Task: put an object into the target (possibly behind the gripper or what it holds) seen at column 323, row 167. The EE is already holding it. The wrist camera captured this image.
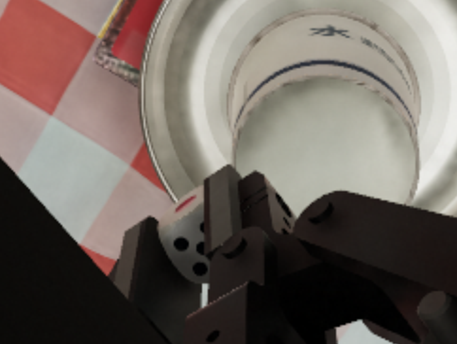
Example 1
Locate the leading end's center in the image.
(210,218)
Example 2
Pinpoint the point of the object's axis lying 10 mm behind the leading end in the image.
(206,234)
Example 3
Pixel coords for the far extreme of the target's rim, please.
(307,251)
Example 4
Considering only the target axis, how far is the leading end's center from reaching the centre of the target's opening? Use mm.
30.9 mm
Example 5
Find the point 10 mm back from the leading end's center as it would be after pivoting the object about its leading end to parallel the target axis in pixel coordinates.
(205,232)
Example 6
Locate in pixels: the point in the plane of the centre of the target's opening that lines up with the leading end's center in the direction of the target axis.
(223,183)
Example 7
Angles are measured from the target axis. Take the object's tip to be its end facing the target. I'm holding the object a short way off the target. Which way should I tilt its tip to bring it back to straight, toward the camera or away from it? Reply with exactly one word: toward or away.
away
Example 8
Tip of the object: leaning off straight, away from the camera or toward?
Toward
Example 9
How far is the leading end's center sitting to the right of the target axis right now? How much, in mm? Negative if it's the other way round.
-26.9
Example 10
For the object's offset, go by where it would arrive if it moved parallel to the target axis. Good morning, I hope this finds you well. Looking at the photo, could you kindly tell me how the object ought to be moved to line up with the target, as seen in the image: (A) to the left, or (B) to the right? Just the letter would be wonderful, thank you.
B
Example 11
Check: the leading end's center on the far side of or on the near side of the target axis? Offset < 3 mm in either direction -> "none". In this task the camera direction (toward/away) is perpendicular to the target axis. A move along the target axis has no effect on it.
Far side
